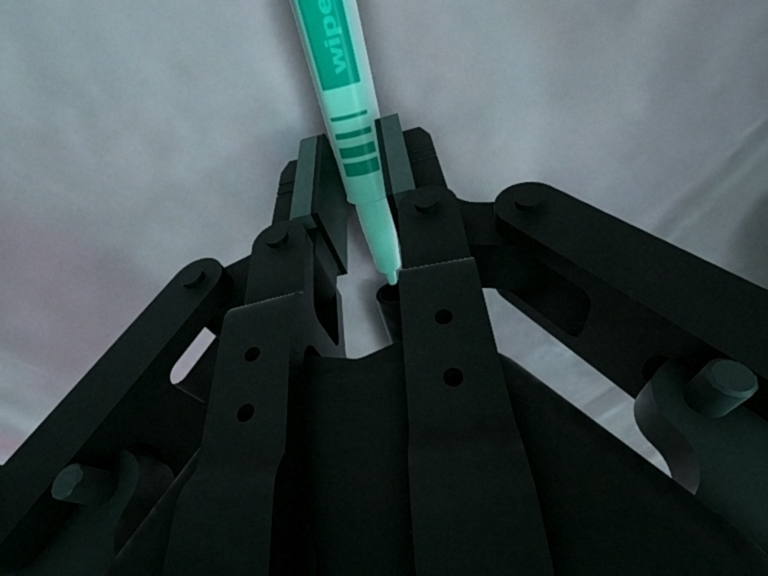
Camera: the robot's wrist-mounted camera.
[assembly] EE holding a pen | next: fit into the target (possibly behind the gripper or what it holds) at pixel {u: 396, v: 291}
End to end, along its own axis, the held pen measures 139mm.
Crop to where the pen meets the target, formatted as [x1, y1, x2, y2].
[340, 220, 440, 320]
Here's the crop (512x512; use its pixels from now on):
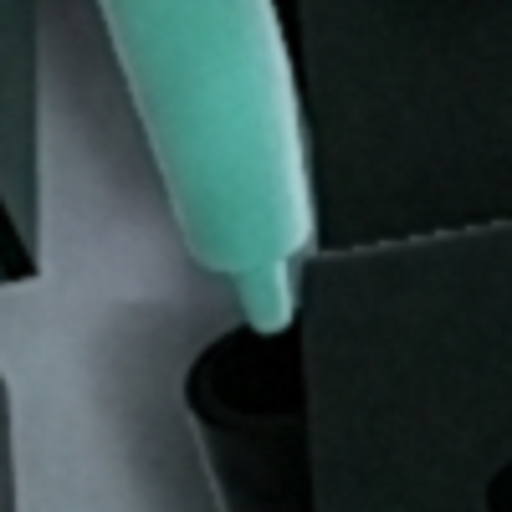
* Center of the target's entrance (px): (286, 366)
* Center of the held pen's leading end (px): (272, 326)
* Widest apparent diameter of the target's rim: 161 px
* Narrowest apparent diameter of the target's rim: 89 px
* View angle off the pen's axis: 57°
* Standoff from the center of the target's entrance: 2.4 mm
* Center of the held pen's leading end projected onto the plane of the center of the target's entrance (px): (279, 352)
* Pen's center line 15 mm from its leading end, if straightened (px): (229, 155)
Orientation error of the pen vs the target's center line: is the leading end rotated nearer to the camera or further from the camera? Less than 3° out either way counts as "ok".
ok
